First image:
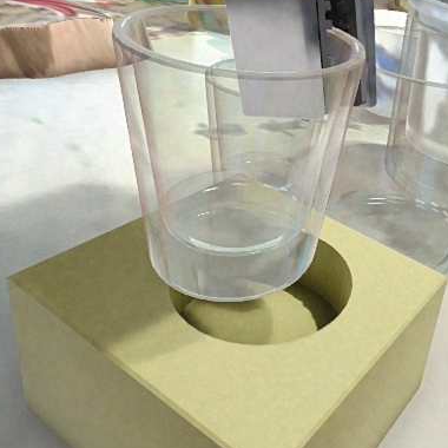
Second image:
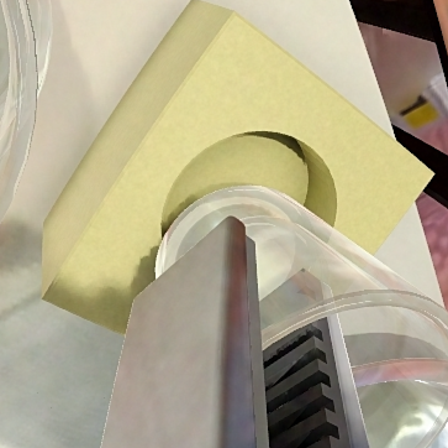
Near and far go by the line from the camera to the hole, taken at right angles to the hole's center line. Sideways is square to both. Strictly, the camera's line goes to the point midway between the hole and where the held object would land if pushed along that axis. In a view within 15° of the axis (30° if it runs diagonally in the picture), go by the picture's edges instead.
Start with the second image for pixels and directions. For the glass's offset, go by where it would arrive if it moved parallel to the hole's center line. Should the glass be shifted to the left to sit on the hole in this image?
No

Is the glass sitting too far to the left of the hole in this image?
Yes

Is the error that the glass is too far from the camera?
Yes
